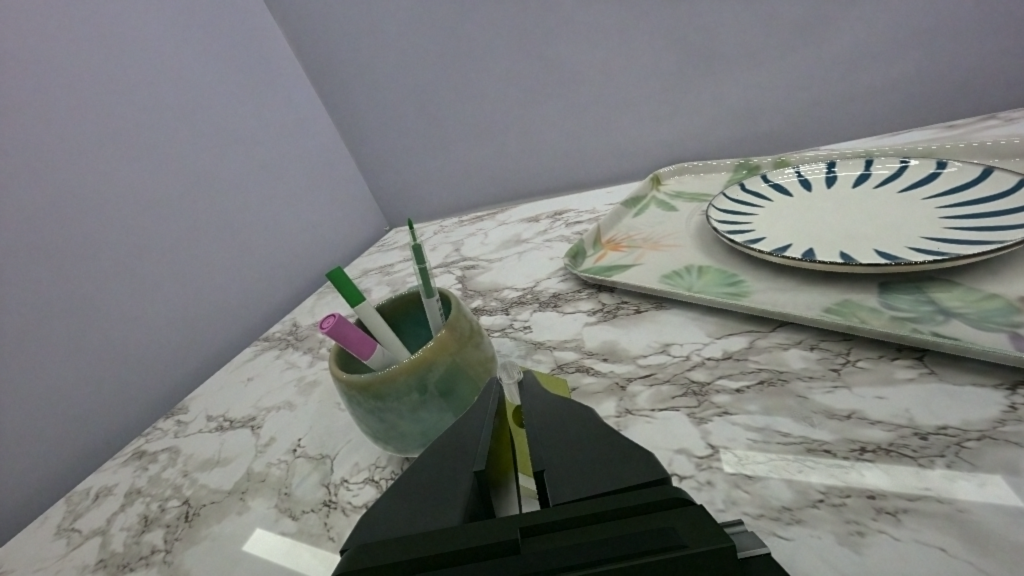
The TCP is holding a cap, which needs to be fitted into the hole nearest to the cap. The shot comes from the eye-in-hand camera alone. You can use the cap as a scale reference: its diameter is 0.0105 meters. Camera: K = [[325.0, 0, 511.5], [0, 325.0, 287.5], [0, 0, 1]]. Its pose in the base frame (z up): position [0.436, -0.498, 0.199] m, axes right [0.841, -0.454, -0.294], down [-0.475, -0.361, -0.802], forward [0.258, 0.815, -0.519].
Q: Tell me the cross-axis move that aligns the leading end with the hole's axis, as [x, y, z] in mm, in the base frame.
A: [-0.2, -1.6, -0.5]
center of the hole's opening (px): [525, 415]
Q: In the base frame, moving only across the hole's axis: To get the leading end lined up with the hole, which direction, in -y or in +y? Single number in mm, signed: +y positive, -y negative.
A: -1.6
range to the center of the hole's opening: 18.3 cm
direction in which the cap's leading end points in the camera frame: [0.09, 0.47, 0.88]
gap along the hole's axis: 24.8 mm
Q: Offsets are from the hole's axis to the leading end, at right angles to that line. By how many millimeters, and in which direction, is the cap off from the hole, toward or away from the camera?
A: 1.7 mm away from the camera
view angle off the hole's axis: 21°
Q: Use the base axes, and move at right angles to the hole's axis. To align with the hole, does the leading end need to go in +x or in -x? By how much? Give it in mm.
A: -x, 0.2 mm
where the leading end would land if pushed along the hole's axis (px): [523, 412]
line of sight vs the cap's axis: 11°
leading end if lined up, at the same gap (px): [519, 396]
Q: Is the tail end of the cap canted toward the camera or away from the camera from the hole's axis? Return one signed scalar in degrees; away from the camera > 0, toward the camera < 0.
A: -13
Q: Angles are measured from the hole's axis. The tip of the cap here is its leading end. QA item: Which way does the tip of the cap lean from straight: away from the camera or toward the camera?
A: The tip leans 13° away from the camera.
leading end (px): [517, 392]
